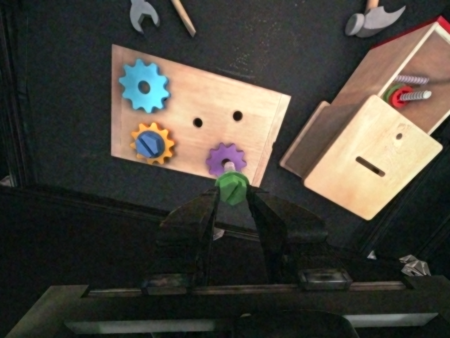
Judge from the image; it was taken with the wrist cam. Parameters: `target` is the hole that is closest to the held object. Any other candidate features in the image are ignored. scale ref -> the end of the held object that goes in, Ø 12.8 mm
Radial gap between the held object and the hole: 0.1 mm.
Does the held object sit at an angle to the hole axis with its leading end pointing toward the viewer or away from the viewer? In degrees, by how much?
Toward, 9°
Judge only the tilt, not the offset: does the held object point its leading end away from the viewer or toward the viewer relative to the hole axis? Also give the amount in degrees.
Toward, 9°
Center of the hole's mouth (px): x=226, y=163
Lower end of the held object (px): x=229, y=165
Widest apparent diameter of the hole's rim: 10 px
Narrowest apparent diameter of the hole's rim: 10 px
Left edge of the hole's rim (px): x=221, y=164
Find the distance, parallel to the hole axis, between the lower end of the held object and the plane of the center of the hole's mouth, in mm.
Hard to tell at this size: about 0 to 12 mm. A closer look would help.
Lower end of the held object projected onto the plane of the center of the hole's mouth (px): x=229, y=163
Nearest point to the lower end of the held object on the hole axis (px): x=226, y=165
